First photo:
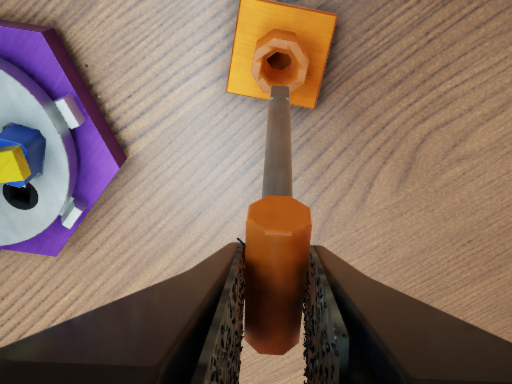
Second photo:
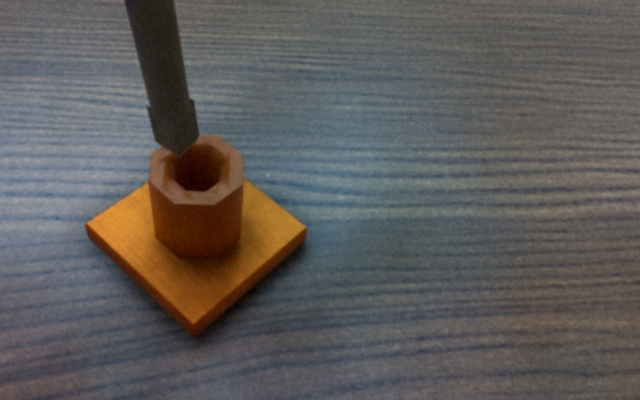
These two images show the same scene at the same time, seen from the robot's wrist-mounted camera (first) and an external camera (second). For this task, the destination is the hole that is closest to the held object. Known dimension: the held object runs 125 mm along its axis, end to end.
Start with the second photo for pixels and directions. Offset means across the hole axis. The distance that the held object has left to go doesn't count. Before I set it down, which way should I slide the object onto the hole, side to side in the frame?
Right

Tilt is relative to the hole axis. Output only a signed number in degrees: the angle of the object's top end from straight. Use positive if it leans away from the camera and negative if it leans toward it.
-4

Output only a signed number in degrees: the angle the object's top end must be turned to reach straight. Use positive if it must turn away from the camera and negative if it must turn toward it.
4

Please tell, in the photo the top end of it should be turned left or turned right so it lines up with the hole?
right

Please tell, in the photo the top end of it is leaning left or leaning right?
left

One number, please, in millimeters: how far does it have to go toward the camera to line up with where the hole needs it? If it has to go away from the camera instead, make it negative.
-5.6 mm

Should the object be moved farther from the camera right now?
Yes
